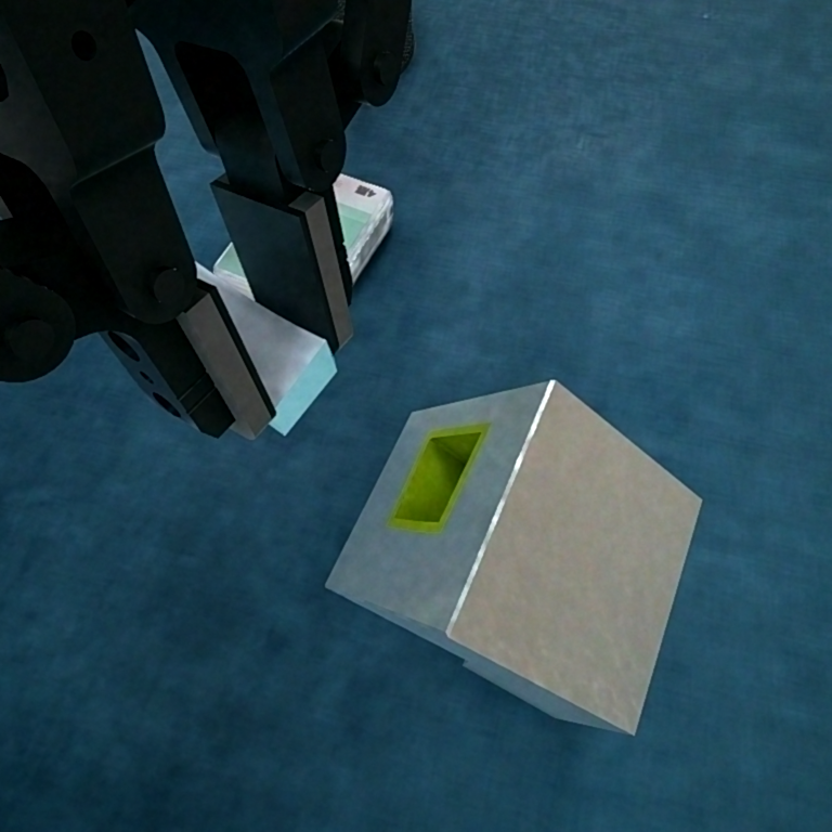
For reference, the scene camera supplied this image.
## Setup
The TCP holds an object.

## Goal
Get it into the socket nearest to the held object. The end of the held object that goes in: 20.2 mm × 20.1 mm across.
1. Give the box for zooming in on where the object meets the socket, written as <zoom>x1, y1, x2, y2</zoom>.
<zoom>240, 230, 590, 580</zoom>
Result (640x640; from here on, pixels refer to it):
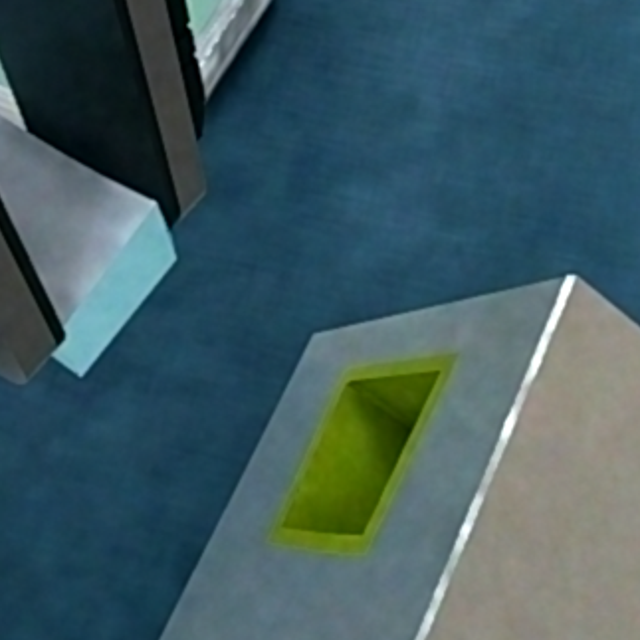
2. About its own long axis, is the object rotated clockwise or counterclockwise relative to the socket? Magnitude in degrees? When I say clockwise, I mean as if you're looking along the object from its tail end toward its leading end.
clockwise, 9.7°
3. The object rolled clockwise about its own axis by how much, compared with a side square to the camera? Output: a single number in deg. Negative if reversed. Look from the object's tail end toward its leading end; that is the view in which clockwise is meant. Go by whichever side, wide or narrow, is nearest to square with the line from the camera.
-7.4
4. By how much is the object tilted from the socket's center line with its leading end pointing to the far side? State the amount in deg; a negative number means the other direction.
-23.3
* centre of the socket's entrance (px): [354, 452]
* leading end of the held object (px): [124, 301]
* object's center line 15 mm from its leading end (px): [23, 229]
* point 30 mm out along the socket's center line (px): [169, 330]
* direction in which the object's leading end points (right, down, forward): [0.81, 0.58, -0.03]
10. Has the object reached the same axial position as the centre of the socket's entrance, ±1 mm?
no
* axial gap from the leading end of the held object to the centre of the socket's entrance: 36.5 mm
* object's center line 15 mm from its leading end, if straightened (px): [15, 230]
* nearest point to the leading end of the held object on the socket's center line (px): [125, 301]
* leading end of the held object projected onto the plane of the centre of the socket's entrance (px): [353, 451]
